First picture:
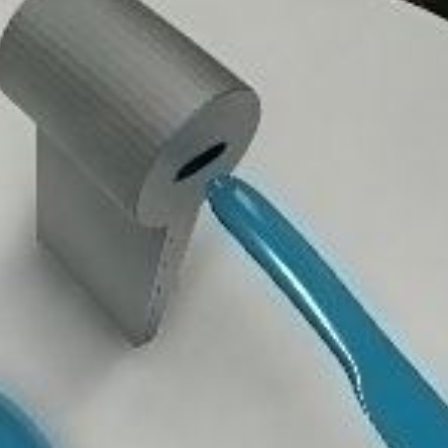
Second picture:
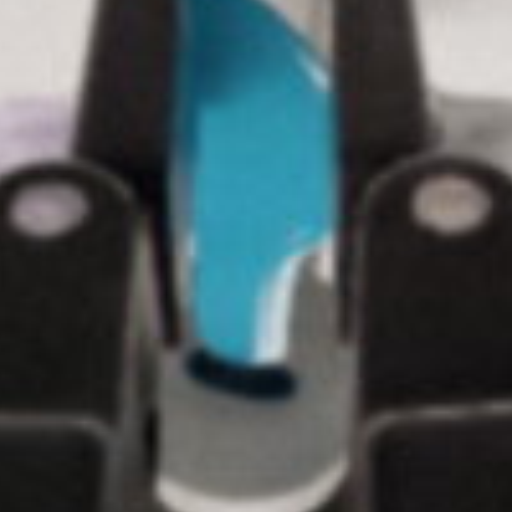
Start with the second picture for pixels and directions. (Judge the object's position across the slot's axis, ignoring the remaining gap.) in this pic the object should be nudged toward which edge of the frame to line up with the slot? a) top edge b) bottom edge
b
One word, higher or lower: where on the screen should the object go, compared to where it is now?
lower
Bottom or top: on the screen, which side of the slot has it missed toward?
top
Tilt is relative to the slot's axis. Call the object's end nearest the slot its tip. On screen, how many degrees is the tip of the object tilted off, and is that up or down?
6°, down
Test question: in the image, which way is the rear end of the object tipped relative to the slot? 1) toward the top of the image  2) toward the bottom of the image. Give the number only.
1
